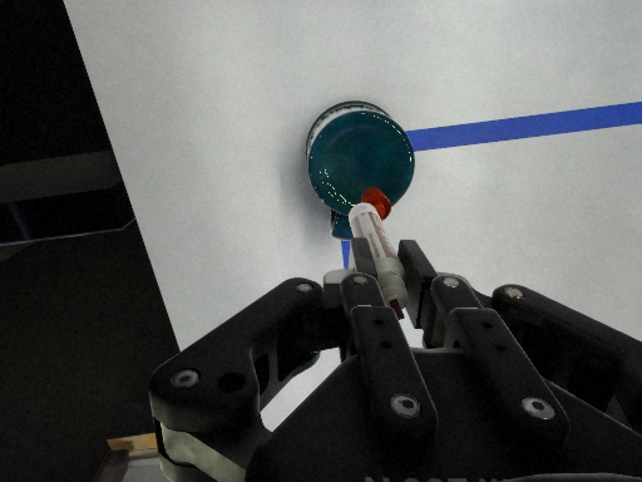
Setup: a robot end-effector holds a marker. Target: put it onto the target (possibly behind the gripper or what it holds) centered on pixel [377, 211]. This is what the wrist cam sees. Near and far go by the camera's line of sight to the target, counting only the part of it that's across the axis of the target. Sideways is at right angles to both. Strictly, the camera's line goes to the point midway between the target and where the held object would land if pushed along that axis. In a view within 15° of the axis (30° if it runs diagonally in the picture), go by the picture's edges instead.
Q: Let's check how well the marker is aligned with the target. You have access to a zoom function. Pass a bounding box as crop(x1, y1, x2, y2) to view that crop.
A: crop(280, 150, 410, 280)
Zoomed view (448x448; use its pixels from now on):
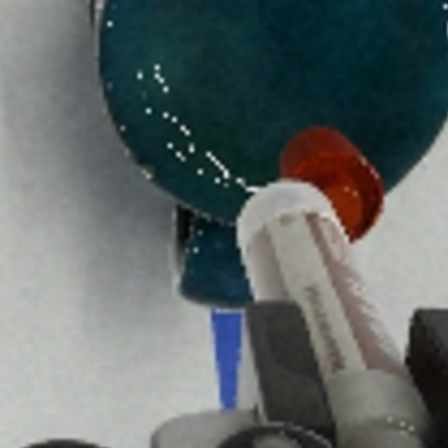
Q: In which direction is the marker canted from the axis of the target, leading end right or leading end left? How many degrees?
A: 1 deg left
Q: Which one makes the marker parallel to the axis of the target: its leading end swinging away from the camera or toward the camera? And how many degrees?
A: 1 deg toward
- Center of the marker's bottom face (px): [286, 228]
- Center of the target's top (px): [337, 210]
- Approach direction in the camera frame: [-0.01, -0.39, 0.92]
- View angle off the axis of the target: 21 deg
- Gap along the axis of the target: 0.3 mm
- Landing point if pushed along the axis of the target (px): [286, 227]
